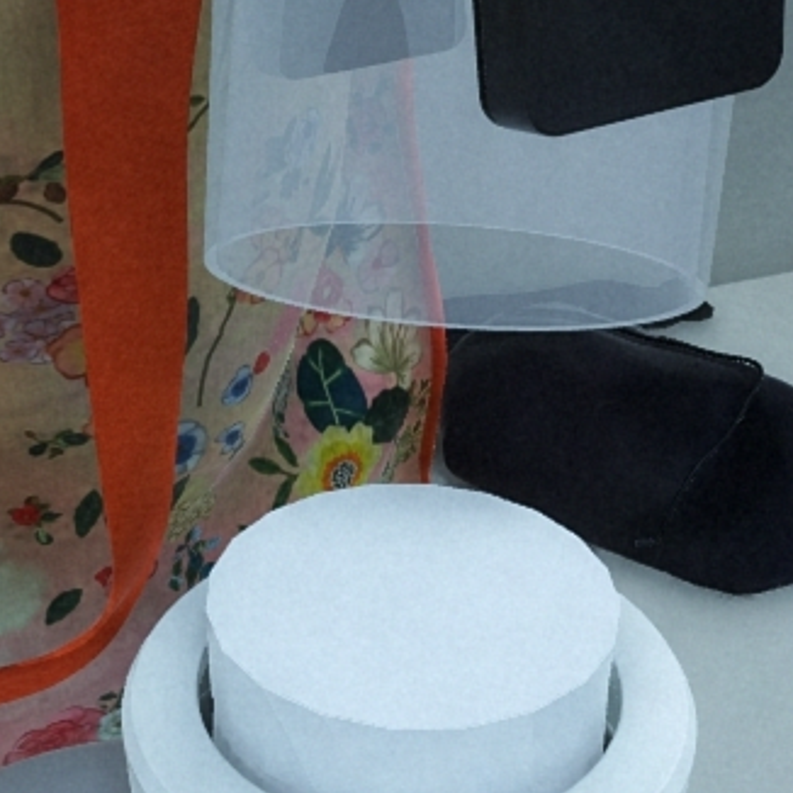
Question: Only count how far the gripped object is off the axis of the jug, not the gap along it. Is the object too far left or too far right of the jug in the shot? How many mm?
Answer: Right, 2 mm
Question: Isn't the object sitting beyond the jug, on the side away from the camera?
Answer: Yes
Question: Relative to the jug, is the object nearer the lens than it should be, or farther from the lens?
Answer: Farther
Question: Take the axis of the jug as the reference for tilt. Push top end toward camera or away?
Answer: toward
